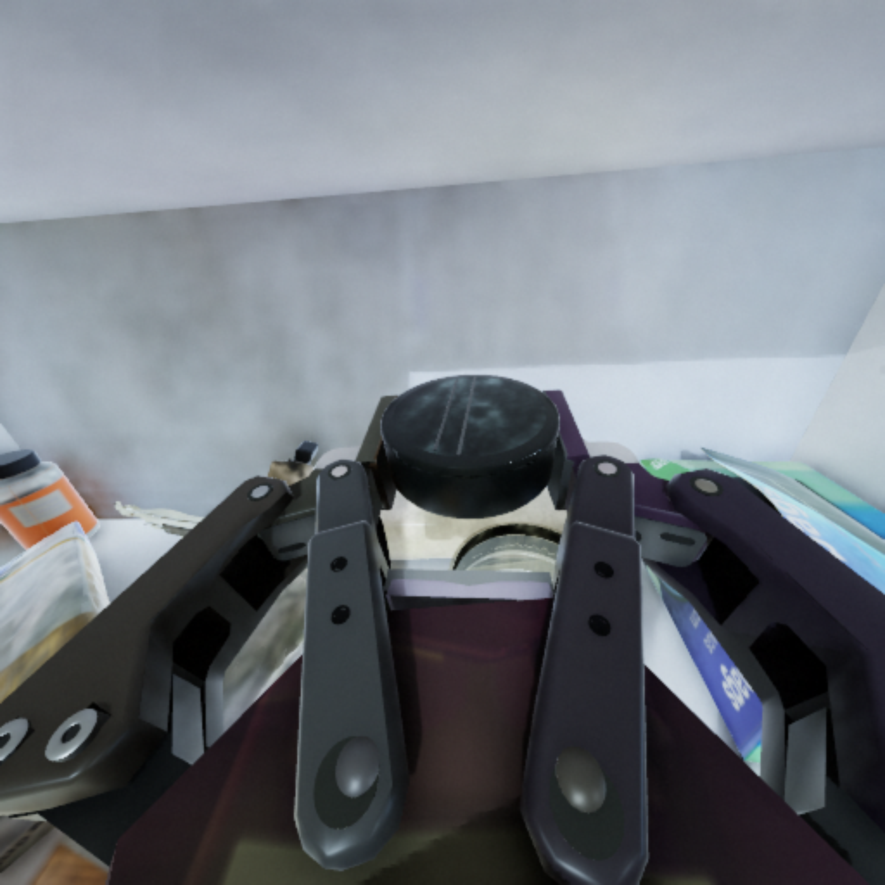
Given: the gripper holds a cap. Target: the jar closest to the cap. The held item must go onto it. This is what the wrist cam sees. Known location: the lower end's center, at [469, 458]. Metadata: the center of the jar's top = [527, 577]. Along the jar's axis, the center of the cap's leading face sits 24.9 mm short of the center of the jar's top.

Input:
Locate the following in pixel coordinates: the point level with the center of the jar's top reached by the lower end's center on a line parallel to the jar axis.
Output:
[470, 514]
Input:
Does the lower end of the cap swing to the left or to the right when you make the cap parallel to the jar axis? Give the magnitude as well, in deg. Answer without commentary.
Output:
0 deg
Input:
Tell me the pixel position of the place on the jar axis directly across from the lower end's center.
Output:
[534, 513]
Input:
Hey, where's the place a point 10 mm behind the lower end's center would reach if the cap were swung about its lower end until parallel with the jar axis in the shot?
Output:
[468, 432]
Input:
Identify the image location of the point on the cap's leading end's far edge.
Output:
[475, 416]
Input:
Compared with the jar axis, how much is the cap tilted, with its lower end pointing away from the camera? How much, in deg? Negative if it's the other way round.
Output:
+8
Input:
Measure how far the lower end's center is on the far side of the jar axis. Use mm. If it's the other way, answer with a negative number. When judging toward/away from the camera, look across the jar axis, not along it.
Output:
+26.4
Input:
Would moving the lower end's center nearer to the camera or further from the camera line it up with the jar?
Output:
Nearer
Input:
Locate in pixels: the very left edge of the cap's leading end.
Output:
[393, 455]
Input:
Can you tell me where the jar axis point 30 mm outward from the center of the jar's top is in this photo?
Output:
[535, 497]
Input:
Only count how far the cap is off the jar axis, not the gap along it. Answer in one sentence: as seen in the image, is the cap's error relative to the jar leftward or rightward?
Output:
Its error is leftward.
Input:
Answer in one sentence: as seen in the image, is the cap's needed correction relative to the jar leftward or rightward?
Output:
Its needed correction is rightward.
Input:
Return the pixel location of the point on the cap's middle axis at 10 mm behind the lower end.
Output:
[468, 434]
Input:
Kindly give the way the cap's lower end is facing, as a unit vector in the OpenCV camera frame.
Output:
[0.08, 0.81, 0.59]
